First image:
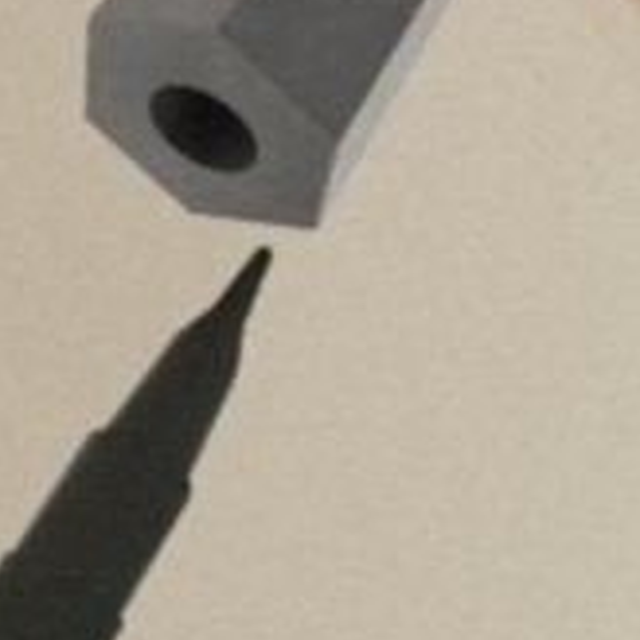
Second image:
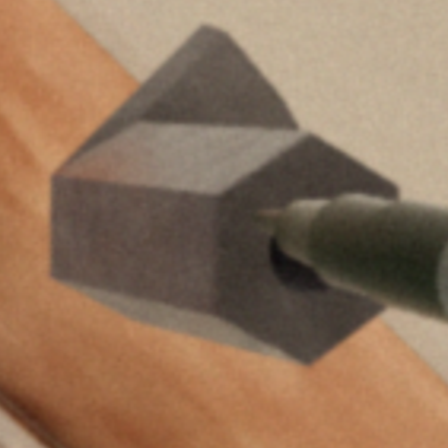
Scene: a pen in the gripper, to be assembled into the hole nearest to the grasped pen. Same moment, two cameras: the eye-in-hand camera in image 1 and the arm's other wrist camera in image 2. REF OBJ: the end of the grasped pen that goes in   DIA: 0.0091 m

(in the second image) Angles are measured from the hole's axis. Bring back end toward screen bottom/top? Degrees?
Toward screen top, 2.4°

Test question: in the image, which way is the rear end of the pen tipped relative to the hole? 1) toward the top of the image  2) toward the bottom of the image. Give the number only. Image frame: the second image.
2

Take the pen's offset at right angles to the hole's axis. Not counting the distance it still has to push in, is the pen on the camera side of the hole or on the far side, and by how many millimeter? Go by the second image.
On the camera side, 10 mm.

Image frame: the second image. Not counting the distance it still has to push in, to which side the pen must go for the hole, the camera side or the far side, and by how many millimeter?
To the far side, 10 mm.

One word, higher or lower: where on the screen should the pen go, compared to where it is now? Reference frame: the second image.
lower

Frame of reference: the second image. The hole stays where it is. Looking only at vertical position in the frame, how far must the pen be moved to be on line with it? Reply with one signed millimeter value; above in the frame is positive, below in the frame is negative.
-2 mm

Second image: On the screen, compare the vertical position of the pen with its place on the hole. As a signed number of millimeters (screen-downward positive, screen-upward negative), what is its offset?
-2 mm
